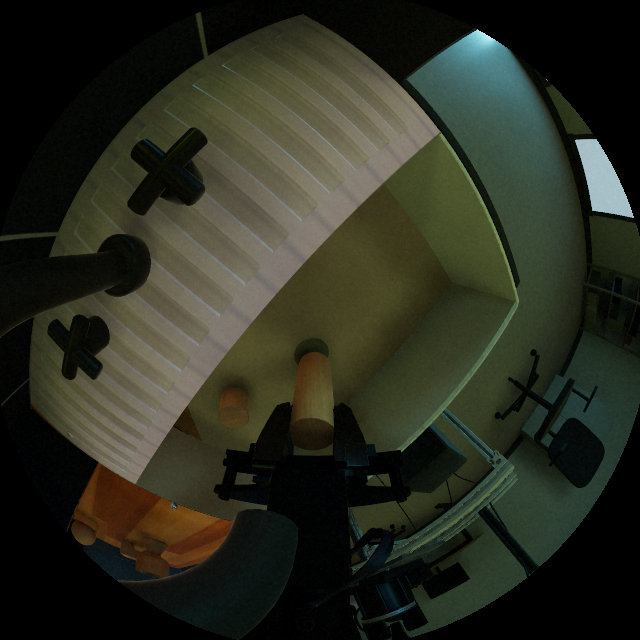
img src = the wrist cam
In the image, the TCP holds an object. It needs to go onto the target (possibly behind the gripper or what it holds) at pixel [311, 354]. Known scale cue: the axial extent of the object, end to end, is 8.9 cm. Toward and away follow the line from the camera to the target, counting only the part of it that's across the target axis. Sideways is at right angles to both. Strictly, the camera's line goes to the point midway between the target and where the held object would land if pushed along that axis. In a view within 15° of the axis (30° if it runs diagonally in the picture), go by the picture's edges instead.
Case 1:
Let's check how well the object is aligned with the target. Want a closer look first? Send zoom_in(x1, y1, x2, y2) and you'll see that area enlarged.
zoom_in(220, 300, 390, 470)
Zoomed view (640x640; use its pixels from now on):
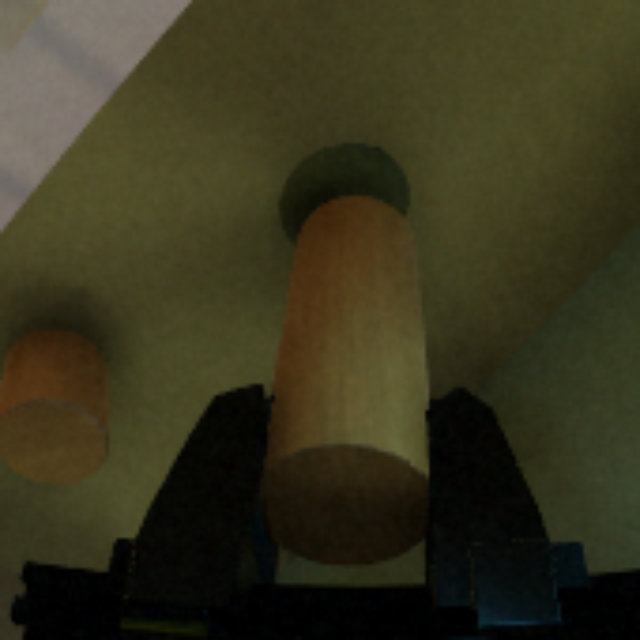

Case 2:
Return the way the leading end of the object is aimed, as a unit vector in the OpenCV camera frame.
[0.00, -0.29, 0.96]

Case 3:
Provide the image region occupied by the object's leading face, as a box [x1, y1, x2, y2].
[297, 195, 415, 298]

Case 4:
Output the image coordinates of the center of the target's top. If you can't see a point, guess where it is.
(345, 205)

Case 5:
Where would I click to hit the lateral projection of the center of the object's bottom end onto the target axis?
(356, 225)

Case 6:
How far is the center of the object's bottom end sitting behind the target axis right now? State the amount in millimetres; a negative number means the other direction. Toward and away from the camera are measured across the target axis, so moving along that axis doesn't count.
6.0

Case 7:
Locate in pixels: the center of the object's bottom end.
(356, 248)

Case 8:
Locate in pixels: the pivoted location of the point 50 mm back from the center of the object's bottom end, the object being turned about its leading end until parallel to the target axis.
(417, 369)

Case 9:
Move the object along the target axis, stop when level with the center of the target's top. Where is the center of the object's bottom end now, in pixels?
(346, 227)

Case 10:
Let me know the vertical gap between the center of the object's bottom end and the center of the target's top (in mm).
10.8 mm

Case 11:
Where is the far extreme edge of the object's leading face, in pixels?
(378, 294)

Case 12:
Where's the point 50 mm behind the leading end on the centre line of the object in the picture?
(351, 369)

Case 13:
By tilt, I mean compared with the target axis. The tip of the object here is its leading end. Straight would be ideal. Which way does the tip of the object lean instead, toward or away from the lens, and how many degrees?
Away from the lens, 7°

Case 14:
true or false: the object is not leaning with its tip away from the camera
false
